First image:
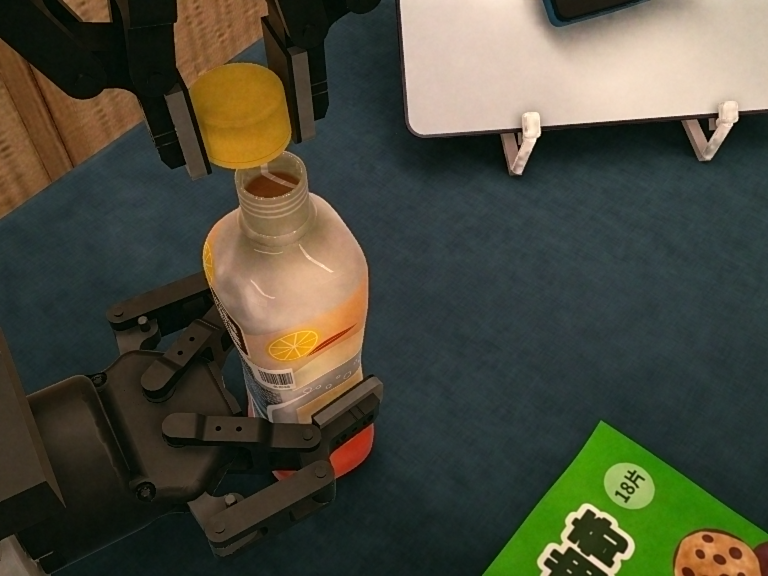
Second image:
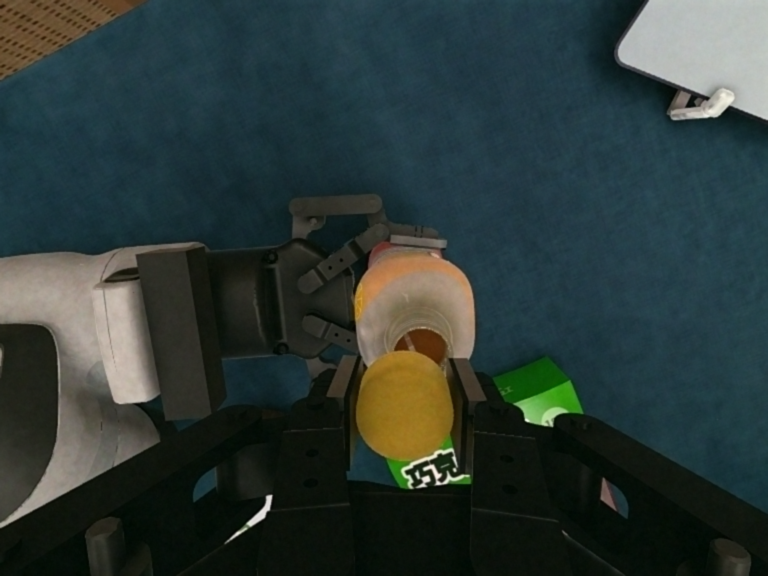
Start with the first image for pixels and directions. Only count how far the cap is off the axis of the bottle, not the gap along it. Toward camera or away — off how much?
5.8 mm toward the camera.
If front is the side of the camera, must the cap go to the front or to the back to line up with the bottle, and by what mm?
To the back, 5.8 mm.
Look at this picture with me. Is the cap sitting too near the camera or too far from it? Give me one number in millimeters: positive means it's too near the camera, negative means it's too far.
+5.8 mm
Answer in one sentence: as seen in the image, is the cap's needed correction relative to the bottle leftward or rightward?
Its needed correction is rightward.
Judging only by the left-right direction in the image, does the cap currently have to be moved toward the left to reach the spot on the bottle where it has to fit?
No
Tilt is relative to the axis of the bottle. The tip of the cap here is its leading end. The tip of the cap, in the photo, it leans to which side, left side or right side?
right
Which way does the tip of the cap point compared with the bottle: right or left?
Right
